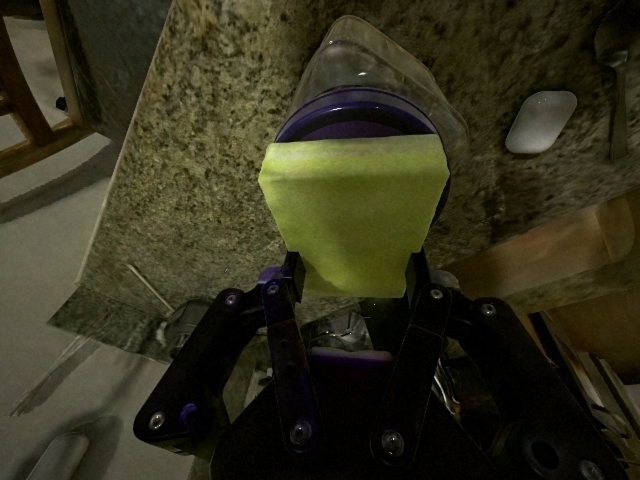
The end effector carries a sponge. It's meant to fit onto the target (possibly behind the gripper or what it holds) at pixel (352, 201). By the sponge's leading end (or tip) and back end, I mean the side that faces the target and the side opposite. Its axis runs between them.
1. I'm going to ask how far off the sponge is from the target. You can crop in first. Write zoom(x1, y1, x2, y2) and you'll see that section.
zoom(220, 40, 540, 360)
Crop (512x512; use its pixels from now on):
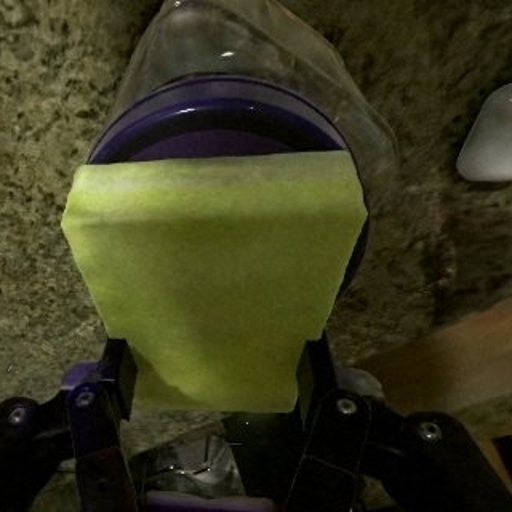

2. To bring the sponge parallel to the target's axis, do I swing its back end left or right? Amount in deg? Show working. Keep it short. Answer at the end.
Leading end at (212, 296)
20 mm back along its center line: (211, 344)
If it were straight, that would be at (210, 337)
The difference has a component of 1.0 px right
At about 3.05 px/mm, that's 1.0 / 3.05 = 0.3 mm
Its back end leans asin(0.3 / 20) = 1° that way, so its leading end points left
Final answer: left, 1°

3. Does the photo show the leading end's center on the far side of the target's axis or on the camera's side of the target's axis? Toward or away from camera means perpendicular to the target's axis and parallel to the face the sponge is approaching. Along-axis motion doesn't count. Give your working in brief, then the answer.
Leading end at (212, 296), target at (212, 259)
Gap along the axis ≈ 19.9 mm
Pushed straight on, it lands at (213, 261)
Its miss has a component of 2.9 px away from the camera
Scale that way ≈ 2.04 px/mm
Offset = 2.9 / 2.04 = 1.4 mm
Final answer: far side

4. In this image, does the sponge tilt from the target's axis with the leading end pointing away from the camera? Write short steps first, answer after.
Leading end at (212, 296)
20 mm back along its center line: (211, 344)
If it were straight, that would be at (210, 337)
The difference has a component of 7.5 px away from the camera
At about 2.01 px/mm, that's 7.5 / 2.01 = 3.7 mm
Its back end leans asin(3.7 / 20) = 11° that way, so its leading end points towards the camera
Final answer: no

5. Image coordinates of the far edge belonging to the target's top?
(208, 351)

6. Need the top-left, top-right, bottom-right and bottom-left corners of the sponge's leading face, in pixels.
(73, 162), (355, 145), (289, 370), (143, 367)

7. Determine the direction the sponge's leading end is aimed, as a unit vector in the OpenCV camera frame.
[0.08, -0.83, 0.55]
